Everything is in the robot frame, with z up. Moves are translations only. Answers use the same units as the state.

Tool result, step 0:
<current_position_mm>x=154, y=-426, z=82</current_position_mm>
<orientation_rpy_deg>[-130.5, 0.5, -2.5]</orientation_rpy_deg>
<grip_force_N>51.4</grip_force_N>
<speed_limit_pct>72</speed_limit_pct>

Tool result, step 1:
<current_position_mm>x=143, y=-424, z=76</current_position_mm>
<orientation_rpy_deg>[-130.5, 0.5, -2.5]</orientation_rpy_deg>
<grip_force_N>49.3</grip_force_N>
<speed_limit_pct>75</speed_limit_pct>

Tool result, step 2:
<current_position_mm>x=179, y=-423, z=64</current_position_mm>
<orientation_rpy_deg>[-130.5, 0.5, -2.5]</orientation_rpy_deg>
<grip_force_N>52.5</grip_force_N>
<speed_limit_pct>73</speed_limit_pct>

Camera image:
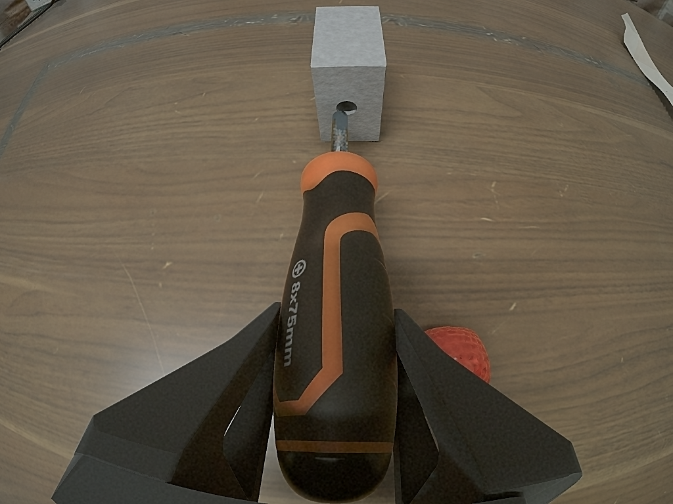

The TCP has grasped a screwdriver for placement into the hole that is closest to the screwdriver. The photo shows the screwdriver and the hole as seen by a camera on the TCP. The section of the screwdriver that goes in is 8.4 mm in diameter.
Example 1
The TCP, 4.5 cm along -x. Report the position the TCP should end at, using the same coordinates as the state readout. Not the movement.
x=134, y=-423, z=64
